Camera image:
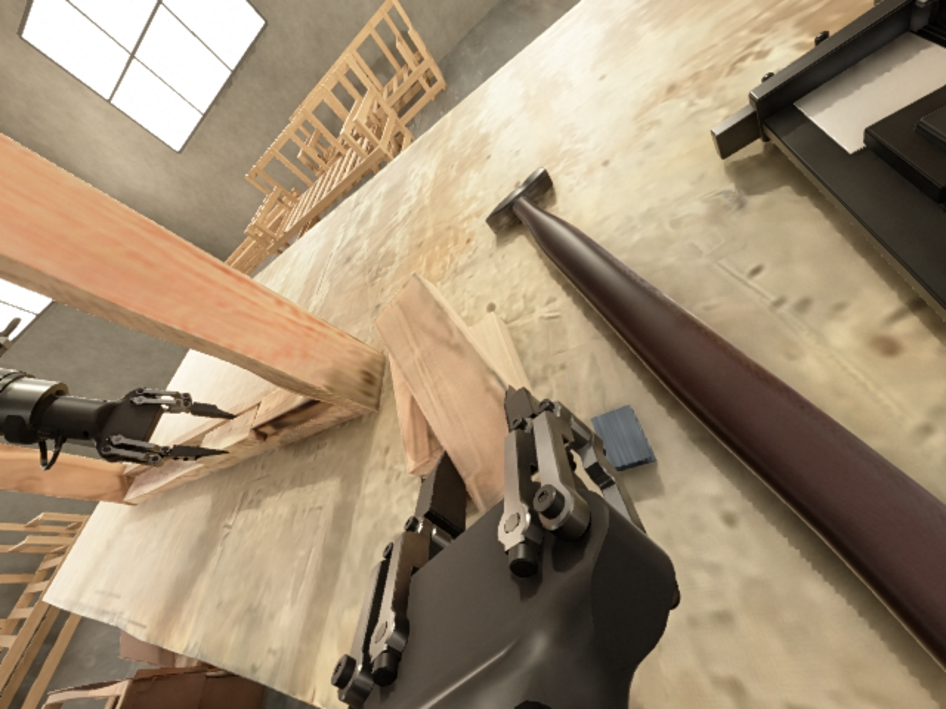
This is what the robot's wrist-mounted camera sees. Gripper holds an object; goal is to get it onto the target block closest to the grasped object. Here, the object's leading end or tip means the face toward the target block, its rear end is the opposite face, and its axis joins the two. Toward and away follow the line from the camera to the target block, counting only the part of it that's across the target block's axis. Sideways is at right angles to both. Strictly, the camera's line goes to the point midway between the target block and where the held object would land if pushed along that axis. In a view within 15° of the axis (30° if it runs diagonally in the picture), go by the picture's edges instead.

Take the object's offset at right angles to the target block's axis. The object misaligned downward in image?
Yes
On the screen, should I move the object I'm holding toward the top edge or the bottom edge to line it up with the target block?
top
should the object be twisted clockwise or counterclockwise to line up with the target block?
clockwise
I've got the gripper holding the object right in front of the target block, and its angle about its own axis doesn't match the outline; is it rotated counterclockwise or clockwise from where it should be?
It's rotated 13.6° counterclockwise from where it should be.
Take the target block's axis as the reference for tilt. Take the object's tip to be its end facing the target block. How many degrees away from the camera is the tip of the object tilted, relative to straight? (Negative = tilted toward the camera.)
12.1°
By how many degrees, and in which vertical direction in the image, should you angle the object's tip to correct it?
9.0° down
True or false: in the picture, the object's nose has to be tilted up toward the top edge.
False
